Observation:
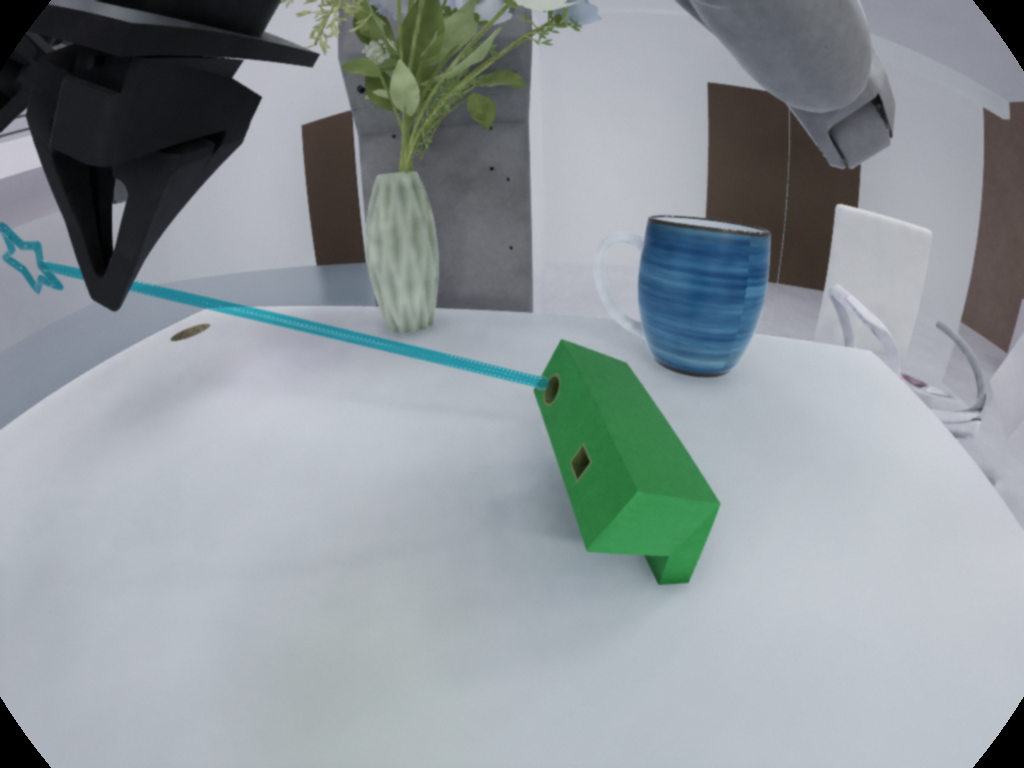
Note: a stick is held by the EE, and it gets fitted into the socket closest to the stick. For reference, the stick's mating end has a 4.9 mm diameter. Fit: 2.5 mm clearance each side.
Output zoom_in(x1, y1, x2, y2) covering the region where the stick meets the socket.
zoom_in(460, 330, 580, 450)
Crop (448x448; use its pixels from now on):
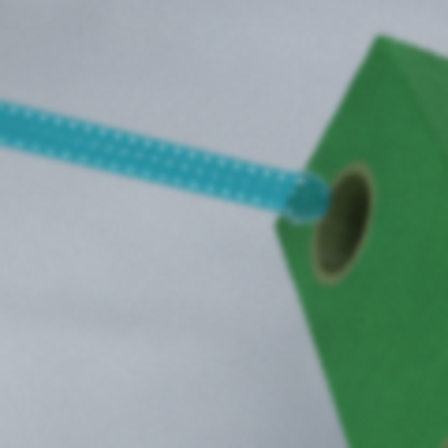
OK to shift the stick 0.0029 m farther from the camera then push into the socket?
No. That move goes the wrong way. Tilt the stick's back end 3° up in the image, pivoting on its leading end. Shift the stick 0.0029 m closer to the camera. Then push it straight in.
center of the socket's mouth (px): (342, 223)
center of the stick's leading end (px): (327, 202)
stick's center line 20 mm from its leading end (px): (128, 154)
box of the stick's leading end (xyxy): [317, 180, 337, 224]
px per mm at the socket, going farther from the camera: 4.6
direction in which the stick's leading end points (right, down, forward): [0.92, 0.22, 0.31]
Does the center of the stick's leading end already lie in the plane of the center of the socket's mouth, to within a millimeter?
yes
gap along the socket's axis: 0.0008 m
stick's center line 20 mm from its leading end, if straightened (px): (133, 144)
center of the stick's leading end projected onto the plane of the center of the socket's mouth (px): (334, 204)
